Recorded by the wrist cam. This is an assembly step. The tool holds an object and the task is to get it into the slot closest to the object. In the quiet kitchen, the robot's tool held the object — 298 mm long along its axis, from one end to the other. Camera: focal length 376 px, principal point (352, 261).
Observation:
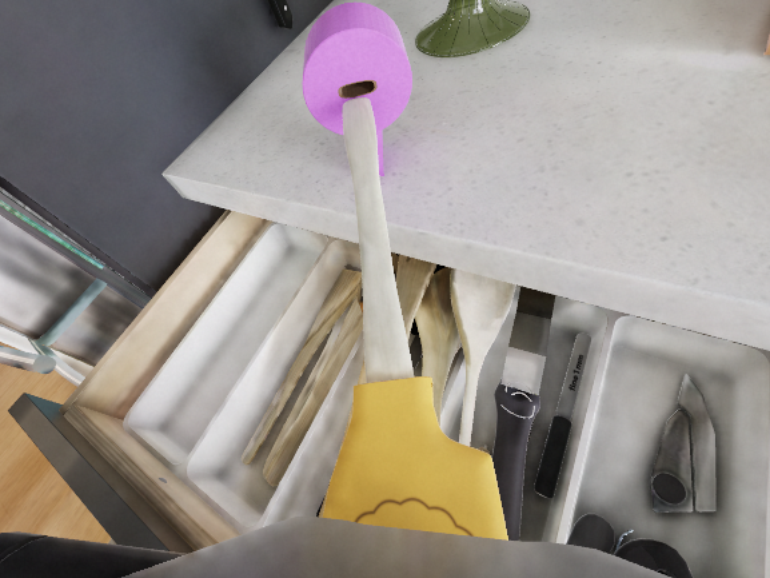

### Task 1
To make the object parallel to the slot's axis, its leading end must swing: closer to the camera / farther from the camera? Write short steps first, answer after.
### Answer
If it were straight, the object would be seen about 29° from end-on
It's seen about 33° from end-on
Its rear end leans 33 - 29 = 4° farther from the camera, so its leading end points closer to the camera
So: Farther
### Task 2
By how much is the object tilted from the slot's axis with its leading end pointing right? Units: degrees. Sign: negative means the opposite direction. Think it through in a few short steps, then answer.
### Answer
Leading end at (356, 100)
50 mm back along its center line: (361, 151)
If it were straight, that would be at (360, 146)
The difference has a component of 0.4 px right
At about 1.73 px/mm, that's 0.4 / 1.73 = 0.2 mm
Its rear end leans asin(0.2 / 50) = 0° that way
So: 0
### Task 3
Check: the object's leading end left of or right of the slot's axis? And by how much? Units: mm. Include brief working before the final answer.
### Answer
Leading end at (356, 100), slot at (357, 89)
Gap along the axis ≈ 9.1 mm
Pushed straight in, it lands at (355, 93)
Its miss has a component of 2.7 px left
Scale that way ≈ 1.5 px/mm
Offset = 2.7 / 1.5 = 1.8 mm
So: Left, 1.8 mm
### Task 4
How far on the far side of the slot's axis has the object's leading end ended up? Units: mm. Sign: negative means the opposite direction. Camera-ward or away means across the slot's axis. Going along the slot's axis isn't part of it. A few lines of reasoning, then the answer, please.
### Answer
Leading end at (356, 100), slot at (357, 89)
Gap along the axis ≈ 9.1 mm
Pushed straight in, it lands at (355, 93)
Its miss has a component of 4.1 px farther from the camera
Scale that way ≈ 1.45 px/mm
Offset = 4.1 / 1.45 = 2.8 mm
So: 2.8
